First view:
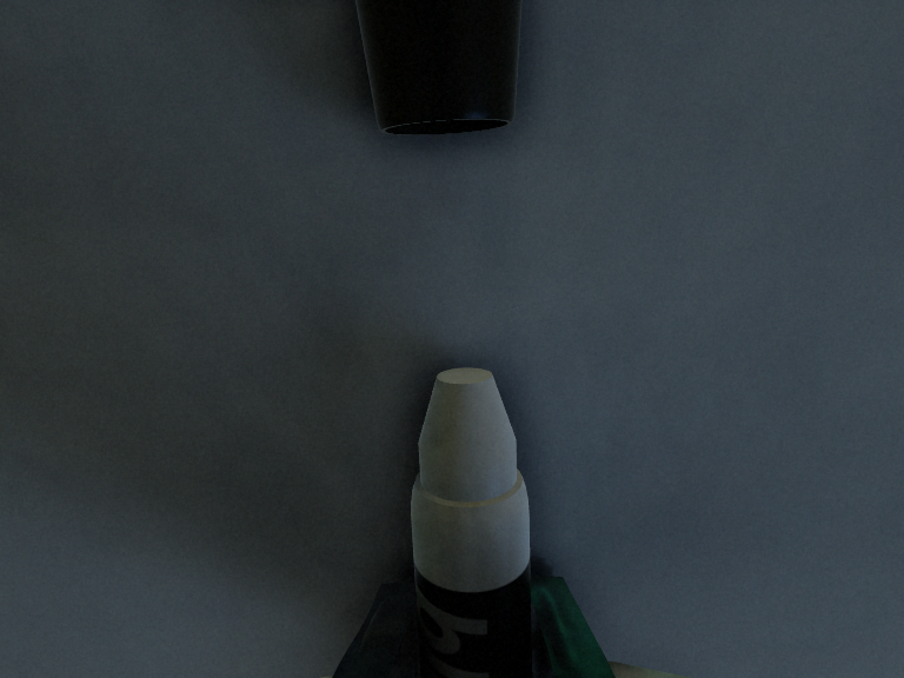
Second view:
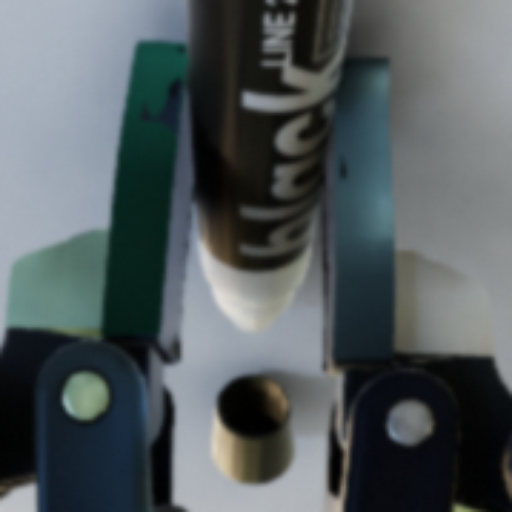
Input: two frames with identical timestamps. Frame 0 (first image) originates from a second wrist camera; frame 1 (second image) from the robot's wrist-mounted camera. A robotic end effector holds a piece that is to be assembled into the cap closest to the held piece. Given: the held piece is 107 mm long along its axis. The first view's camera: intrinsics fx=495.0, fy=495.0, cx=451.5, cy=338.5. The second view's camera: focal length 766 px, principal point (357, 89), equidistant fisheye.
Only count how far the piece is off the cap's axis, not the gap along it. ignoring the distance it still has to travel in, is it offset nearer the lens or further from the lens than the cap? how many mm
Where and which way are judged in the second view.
further from the lens, 2.2 mm

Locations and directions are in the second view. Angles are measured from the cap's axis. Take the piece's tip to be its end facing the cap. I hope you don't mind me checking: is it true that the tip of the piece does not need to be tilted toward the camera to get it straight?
No

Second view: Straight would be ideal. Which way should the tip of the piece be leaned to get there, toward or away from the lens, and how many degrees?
Toward the lens, 5°
